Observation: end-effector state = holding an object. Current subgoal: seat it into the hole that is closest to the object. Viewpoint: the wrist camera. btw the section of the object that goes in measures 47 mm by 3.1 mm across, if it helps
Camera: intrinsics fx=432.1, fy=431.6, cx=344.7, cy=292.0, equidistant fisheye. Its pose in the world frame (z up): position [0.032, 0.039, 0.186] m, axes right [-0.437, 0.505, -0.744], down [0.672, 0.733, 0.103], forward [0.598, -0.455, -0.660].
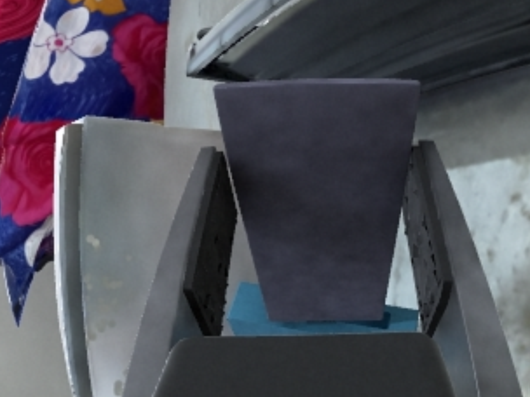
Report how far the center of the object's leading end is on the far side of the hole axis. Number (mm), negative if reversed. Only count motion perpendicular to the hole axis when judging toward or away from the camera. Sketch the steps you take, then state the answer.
Leading end at (325, 319), hole at (329, 311)
Gap along the axis ≈ 3.1 mm
Pushed straight in, it lands at (325, 322)
Its miss has a component of 10.9 px to the near side
Scale that way ≈ 2.07 px/mm
Offset = 10.9 / 2.07 = 5.3 mm
=> -5.3

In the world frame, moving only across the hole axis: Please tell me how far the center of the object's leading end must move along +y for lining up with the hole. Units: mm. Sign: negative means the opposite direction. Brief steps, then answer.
Move right ≈ 1.7 mm, along [-0.44, 0.45, -0.78]
Move to the far side ≈ 5.2 mm, along [-0.22, -0.89, -0.40]
y: 1.7 × 0.45 + 5.2 × -0.89 = -3.9 mm
=> -3.9

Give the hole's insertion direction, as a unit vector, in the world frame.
[0.87, 0.00, -0.49]

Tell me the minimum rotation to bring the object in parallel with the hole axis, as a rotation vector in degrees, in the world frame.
[0, 0, 0]

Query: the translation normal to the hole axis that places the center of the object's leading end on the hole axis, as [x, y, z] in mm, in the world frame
[-1.9, -3.9, -3.4]

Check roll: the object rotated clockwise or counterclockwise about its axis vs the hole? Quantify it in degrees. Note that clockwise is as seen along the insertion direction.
12 degrees counterclockwise

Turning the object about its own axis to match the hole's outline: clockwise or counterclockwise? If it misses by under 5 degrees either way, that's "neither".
Clockwise
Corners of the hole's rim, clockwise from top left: (272, 293), (391, 313), (388, 330), (267, 309)
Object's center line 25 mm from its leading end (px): (323, 285)
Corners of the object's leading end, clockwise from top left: (269, 316), (381, 315), (381, 320), (269, 322)
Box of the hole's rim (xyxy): [267, 293, 391, 330]
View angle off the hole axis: 30 degrees
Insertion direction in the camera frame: [-0.01, 0.53, 0.85]
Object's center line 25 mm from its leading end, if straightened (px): (323, 285)
